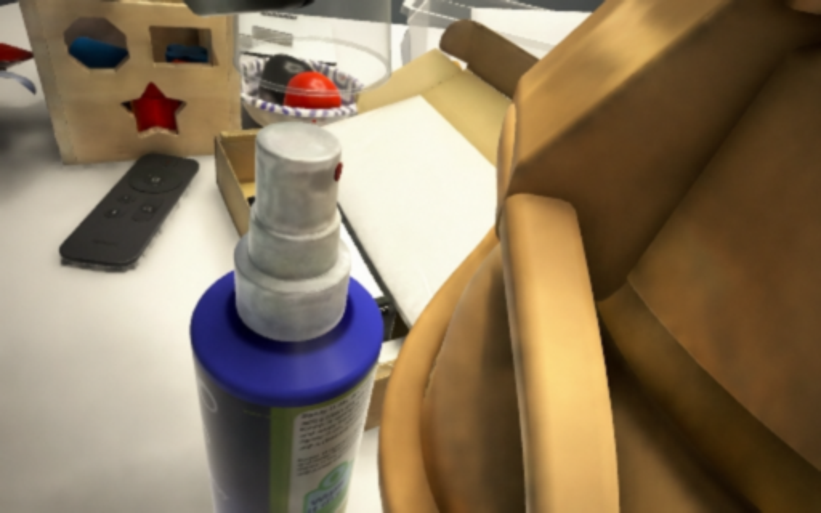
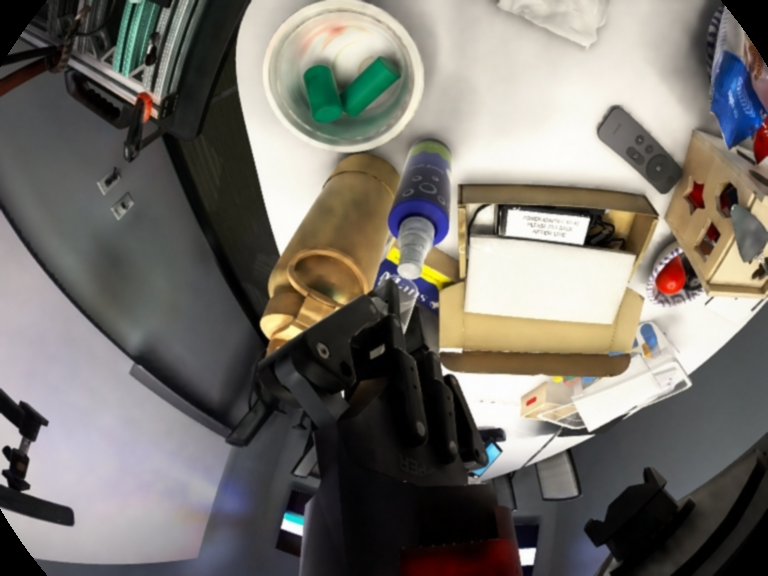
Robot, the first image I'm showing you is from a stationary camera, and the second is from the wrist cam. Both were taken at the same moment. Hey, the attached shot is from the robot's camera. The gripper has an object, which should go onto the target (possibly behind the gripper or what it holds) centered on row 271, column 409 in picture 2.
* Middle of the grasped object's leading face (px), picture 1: (314, 65)
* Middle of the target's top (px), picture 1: (299, 139)
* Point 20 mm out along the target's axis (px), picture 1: (304, 38)
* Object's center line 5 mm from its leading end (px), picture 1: (314, 36)
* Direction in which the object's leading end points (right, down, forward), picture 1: [-0.12, 0.76, 0.64]
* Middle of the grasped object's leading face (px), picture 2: (397, 289)
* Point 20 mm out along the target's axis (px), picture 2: (405, 293)
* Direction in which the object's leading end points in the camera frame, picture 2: [0.21, -0.70, 0.68]
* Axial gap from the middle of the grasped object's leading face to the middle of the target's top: 17.1 mm
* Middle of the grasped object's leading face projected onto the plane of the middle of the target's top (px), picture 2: (401, 271)
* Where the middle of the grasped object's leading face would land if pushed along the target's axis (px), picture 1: (309, 151)
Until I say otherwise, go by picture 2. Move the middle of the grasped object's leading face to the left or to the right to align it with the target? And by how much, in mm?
5.1 mm right
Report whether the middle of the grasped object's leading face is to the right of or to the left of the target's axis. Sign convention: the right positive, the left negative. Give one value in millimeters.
-5.1
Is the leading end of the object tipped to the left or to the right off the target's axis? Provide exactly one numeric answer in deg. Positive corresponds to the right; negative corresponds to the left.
0.9
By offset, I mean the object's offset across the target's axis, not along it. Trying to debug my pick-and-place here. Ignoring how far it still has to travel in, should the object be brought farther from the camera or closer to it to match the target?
Closer
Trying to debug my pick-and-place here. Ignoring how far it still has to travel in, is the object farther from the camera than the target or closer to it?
Farther
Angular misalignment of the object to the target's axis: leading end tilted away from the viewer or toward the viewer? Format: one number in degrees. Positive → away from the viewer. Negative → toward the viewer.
4.3
